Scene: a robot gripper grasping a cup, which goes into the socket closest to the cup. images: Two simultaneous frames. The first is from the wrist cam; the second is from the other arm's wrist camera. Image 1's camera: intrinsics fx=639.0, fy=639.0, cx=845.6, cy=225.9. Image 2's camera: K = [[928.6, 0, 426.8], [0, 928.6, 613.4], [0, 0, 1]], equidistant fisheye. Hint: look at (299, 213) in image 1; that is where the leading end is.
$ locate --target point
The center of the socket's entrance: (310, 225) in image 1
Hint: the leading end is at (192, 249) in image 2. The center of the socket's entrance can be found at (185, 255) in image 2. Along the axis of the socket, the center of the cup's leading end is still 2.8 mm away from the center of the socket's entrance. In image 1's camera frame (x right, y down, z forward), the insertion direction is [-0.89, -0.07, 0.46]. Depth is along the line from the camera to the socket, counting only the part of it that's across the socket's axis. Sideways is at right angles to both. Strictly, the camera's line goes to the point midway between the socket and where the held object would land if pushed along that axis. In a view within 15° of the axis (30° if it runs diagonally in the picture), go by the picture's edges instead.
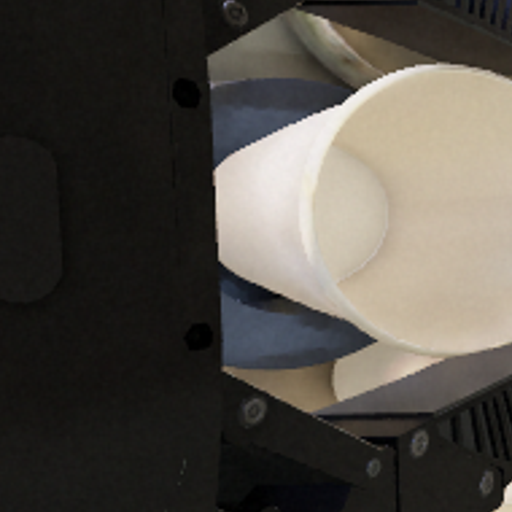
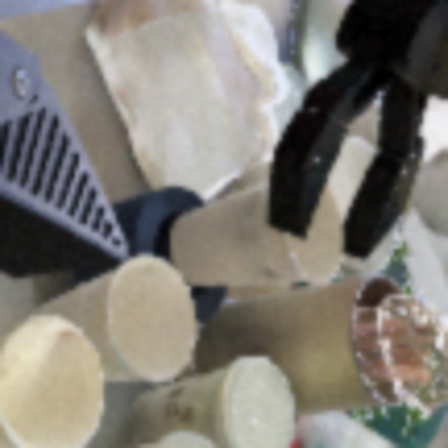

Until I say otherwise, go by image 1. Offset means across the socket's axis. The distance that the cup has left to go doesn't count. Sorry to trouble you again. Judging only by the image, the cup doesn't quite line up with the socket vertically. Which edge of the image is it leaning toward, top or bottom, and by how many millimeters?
Top, 3 mm

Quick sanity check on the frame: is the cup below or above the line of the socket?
Above

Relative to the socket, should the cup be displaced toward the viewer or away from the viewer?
Away from the viewer

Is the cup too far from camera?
No

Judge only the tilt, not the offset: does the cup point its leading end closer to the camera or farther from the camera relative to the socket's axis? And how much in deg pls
farther, 1 deg

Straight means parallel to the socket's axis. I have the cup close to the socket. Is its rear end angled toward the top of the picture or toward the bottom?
Top

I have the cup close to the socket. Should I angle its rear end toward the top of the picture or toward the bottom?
Bottom
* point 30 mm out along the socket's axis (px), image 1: (355, 231)
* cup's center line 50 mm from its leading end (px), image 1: (379, 212)
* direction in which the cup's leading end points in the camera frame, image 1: [-0.89, 0.00, 0.46]
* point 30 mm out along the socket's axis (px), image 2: (217, 247)
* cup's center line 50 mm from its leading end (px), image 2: (250, 237)
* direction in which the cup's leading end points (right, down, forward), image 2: [-0.92, -0.03, 0.39]
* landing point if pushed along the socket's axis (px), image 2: (189, 250)
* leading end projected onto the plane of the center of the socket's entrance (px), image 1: (295, 213)
